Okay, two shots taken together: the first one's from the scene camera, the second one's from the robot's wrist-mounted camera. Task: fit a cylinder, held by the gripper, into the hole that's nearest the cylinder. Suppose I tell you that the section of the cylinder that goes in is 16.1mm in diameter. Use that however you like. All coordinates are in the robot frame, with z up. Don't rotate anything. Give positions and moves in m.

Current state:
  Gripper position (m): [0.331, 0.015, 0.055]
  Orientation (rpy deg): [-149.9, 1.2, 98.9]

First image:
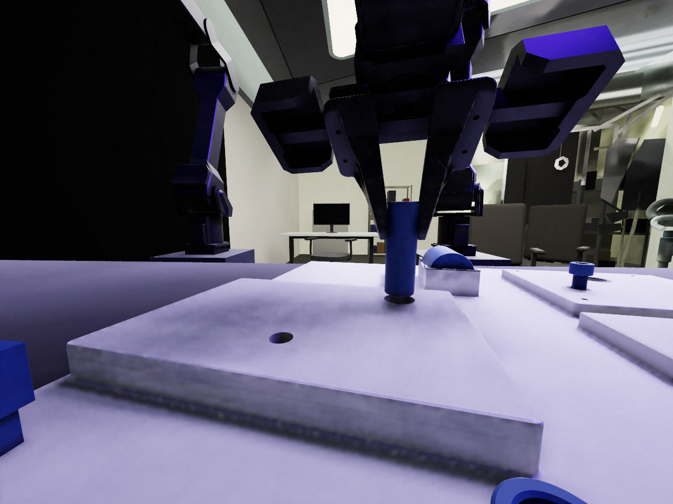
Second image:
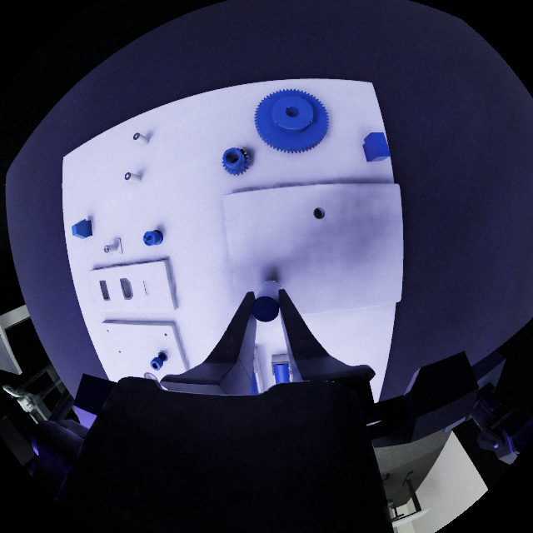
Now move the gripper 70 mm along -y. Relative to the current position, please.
[0.000, -0.070, 0.000]
